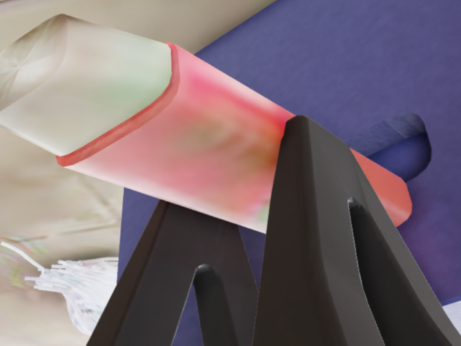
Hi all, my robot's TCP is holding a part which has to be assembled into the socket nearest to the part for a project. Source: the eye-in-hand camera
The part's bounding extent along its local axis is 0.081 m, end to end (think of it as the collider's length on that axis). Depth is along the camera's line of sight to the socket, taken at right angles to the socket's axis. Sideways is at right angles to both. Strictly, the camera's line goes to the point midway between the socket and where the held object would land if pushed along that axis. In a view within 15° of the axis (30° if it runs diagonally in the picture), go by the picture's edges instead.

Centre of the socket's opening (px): [368, 162]
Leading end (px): [358, 214]
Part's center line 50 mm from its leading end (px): [198, 144]
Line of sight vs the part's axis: 32°
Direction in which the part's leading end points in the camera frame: [0.59, 0.36, 0.72]
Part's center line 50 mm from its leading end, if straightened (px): [193, 117]
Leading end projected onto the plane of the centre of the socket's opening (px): [366, 219]
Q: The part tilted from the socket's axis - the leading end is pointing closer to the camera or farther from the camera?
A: Farther
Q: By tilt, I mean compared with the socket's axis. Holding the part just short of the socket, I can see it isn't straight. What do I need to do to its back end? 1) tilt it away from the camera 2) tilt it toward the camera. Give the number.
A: 1
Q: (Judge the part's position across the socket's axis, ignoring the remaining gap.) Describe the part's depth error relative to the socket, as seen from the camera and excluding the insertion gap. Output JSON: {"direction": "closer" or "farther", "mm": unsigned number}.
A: {"direction": "closer", "mm": 8.0}
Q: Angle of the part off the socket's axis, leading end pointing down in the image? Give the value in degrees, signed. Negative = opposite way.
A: -3
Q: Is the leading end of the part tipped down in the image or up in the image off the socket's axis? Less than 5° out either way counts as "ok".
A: ok
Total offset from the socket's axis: 13.5 mm
